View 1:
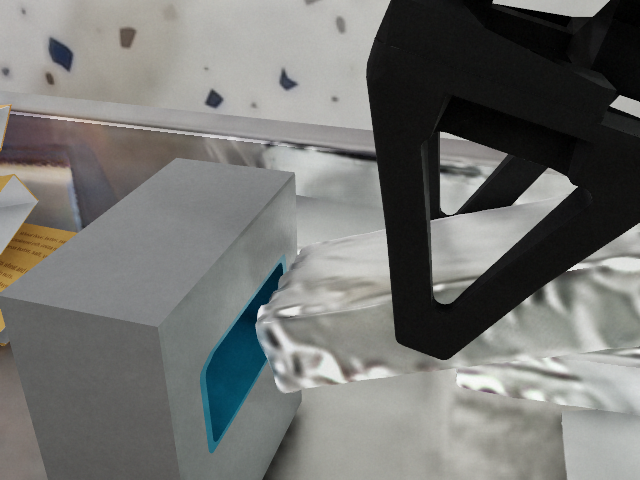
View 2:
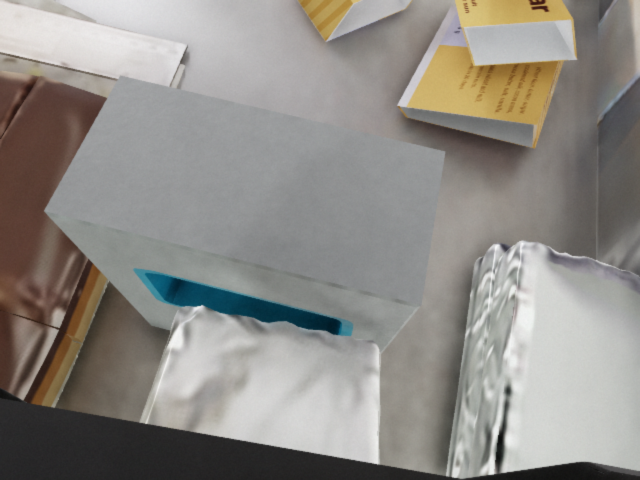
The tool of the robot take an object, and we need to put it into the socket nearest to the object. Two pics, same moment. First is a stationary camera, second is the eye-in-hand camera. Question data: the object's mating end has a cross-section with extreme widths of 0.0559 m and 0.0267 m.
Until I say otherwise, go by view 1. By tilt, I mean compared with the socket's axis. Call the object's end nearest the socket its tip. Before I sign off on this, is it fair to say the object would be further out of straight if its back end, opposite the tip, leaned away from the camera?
No
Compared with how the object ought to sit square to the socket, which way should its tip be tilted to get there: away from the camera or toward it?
Toward it
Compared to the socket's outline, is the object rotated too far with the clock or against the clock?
with
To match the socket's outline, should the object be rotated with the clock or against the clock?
against
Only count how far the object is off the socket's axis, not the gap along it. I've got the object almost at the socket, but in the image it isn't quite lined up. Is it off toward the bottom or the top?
top
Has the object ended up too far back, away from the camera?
Yes
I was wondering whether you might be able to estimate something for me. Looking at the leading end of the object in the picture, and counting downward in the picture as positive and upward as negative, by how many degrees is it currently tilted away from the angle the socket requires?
+17.7°
